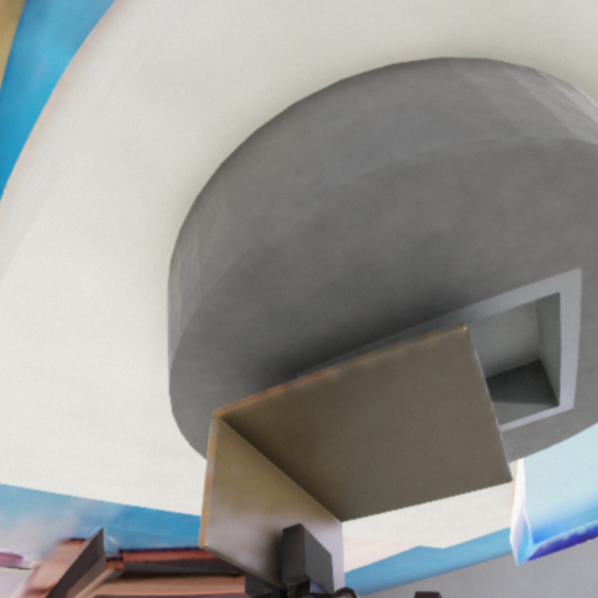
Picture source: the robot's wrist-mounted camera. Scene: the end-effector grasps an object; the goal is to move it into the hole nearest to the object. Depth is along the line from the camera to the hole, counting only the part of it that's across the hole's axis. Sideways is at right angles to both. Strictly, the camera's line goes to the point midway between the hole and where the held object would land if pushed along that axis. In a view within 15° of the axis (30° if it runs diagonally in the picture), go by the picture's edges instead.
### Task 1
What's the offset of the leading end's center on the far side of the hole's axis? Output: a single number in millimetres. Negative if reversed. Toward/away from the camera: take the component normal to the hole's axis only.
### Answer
-24.5
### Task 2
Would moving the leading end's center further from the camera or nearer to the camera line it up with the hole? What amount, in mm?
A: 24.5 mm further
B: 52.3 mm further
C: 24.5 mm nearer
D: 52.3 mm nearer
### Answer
A
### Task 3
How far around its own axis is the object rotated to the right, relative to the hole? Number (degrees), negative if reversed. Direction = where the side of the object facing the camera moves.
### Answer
0
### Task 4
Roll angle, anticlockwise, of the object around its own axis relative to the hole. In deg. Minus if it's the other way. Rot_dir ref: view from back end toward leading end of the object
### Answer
0
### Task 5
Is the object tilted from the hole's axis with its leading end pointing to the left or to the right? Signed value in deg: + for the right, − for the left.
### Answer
4
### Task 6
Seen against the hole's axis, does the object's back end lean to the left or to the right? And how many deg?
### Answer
Left, 4 degrees
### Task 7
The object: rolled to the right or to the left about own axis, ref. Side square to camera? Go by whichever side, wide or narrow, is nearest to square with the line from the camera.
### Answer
Left
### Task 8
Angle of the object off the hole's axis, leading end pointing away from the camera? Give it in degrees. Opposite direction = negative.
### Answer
11
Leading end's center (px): (384, 445)
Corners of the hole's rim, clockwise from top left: (327, 377), (559, 291), (559, 406), (404, 456)
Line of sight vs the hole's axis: 64 degrees
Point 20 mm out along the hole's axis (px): (483, 442)
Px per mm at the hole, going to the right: 2.7
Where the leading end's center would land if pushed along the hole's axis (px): (369, 386)
